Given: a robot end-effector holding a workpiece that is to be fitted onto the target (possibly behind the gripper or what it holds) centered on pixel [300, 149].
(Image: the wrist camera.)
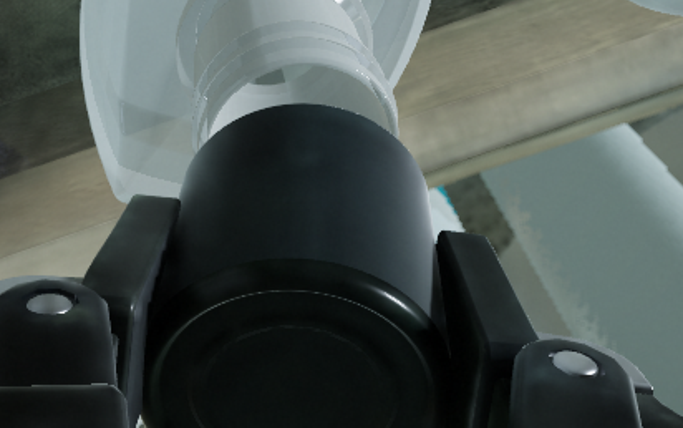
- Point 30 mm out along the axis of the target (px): [331, 262]
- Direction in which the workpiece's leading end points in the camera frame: [0.04, -0.41, 0.91]
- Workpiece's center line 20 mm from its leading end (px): [299, 290]

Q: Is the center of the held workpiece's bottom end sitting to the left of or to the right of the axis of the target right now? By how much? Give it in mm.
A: Left, 1.9 mm

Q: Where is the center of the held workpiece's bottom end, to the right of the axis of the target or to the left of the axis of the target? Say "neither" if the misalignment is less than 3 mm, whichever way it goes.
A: neither
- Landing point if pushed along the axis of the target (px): [298, 188]

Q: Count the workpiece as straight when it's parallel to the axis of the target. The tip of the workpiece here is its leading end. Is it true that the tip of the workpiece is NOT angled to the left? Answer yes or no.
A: yes

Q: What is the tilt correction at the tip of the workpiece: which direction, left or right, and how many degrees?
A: Left, 10.3°

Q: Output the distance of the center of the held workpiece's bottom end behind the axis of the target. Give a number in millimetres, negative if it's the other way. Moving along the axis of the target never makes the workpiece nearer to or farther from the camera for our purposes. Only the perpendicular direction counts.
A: 7.5

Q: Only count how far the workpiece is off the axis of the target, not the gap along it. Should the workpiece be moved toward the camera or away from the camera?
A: toward the camera
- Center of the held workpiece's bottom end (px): [304, 209]
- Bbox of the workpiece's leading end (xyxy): [180, 101, 428, 306]
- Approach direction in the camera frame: [-0.14, -0.41, 0.90]
